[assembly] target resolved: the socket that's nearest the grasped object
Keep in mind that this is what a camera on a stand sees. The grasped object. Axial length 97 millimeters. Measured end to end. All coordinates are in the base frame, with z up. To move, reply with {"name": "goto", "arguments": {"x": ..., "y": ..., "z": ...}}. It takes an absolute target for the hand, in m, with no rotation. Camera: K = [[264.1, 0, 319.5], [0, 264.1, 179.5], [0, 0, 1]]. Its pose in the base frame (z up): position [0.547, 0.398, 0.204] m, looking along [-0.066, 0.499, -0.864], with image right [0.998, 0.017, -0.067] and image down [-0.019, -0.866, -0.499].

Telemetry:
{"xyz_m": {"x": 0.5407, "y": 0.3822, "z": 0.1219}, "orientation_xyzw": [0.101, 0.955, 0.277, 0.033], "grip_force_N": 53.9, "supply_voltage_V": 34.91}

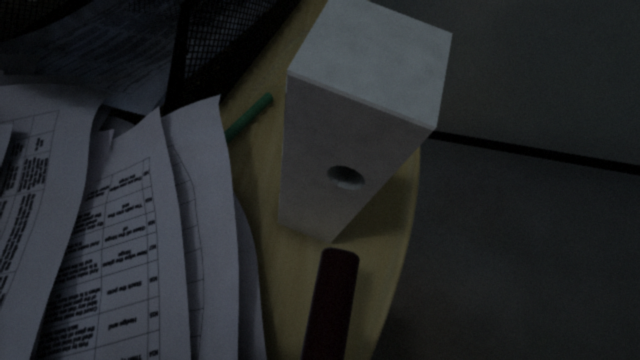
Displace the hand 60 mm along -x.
{"name": "goto", "arguments": {"x": 0.4807, "y": 0.3822, "z": 0.1219}}
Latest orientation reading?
[0.101, 0.955, 0.277, 0.033]
